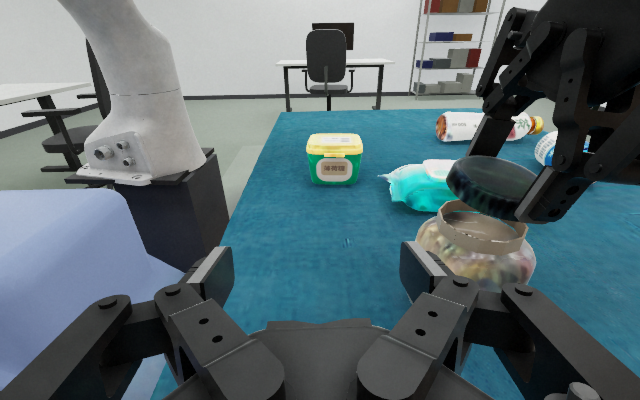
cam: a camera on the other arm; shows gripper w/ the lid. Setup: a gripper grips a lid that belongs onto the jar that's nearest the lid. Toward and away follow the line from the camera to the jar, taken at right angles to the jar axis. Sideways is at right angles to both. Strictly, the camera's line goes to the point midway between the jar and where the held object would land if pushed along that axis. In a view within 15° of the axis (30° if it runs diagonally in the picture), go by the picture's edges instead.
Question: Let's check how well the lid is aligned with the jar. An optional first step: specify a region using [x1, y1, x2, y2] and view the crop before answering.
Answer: [420, 100, 610, 290]
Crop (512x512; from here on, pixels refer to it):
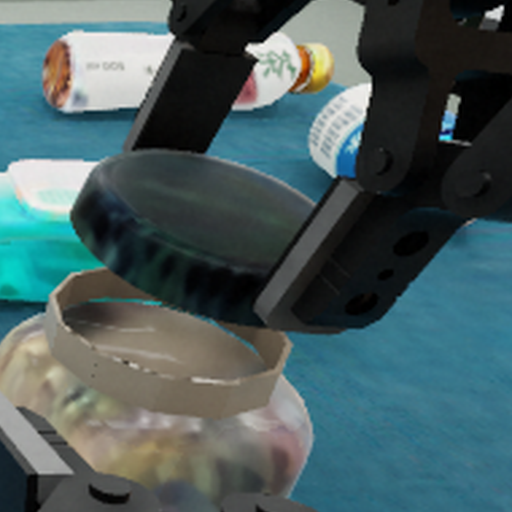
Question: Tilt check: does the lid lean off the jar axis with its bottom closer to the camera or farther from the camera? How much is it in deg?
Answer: 2.5 degrees farther
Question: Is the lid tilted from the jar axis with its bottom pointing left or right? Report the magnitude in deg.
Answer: 11.6 degrees left
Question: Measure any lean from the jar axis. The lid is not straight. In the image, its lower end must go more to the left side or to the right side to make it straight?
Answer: right
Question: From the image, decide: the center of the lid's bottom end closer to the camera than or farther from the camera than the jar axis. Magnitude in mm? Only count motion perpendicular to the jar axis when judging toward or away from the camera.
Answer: 7.1 mm farther
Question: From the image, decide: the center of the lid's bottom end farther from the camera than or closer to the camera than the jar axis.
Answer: farther
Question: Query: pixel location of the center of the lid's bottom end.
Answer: x=193, y=248
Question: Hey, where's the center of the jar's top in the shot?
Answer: x=165, y=317
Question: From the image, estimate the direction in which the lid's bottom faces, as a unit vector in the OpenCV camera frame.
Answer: [-0.13, 0.78, 0.61]
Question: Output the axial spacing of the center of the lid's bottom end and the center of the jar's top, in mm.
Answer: 19.6
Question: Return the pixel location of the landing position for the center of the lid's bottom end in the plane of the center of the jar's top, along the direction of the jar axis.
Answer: x=174, y=308
